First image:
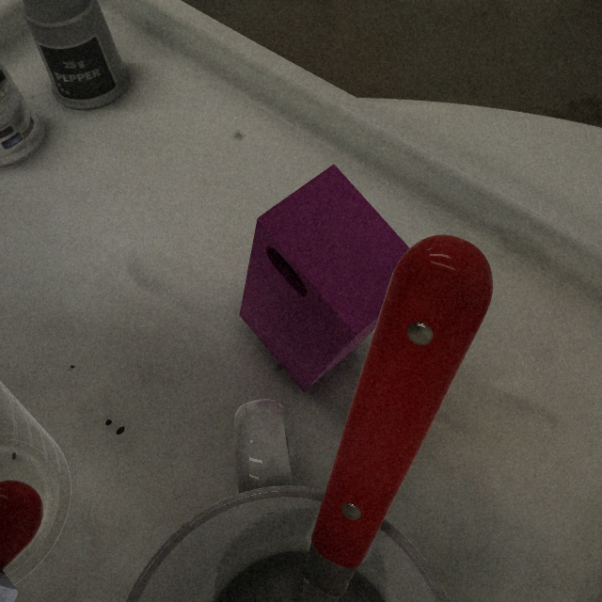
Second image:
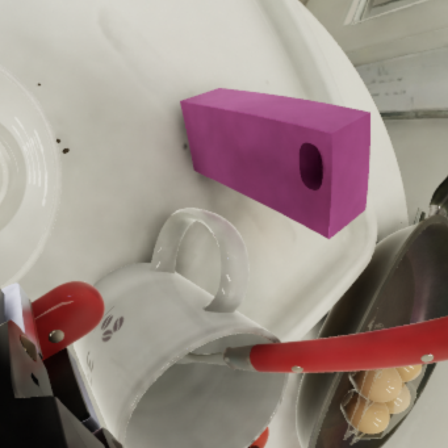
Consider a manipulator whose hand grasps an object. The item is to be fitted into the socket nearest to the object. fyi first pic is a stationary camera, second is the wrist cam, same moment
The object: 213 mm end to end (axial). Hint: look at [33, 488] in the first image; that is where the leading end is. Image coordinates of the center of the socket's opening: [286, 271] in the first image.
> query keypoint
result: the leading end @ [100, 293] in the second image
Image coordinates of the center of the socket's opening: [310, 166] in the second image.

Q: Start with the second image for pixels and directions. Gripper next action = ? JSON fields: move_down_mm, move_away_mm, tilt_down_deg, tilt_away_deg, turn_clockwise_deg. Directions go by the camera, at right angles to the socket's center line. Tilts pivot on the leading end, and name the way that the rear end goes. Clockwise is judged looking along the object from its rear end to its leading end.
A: {"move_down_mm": -4.6, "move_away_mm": -3.2, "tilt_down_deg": -9, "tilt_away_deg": -3, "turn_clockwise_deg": 0}
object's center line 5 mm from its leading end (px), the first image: [18, 503]
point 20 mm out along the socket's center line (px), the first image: [234, 310]
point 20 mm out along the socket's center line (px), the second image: [276, 186]
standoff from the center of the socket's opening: 89.9 mm
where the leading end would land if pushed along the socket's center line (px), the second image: [311, 180]
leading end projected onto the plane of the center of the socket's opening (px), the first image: [298, 285]
